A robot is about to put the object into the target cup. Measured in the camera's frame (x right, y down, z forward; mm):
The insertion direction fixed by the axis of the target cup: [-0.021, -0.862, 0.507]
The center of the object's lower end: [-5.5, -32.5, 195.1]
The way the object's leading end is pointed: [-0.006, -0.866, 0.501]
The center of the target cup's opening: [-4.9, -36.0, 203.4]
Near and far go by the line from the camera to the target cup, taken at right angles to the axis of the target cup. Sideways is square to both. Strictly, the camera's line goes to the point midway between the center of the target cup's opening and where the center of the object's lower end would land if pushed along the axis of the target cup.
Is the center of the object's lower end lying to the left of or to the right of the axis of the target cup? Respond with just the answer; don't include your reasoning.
Left
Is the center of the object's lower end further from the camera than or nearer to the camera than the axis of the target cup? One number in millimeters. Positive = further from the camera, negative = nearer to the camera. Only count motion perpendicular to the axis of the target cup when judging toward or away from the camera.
-5
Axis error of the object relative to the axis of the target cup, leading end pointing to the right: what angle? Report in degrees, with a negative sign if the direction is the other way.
+1
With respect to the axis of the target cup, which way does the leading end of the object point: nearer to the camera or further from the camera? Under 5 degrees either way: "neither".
neither
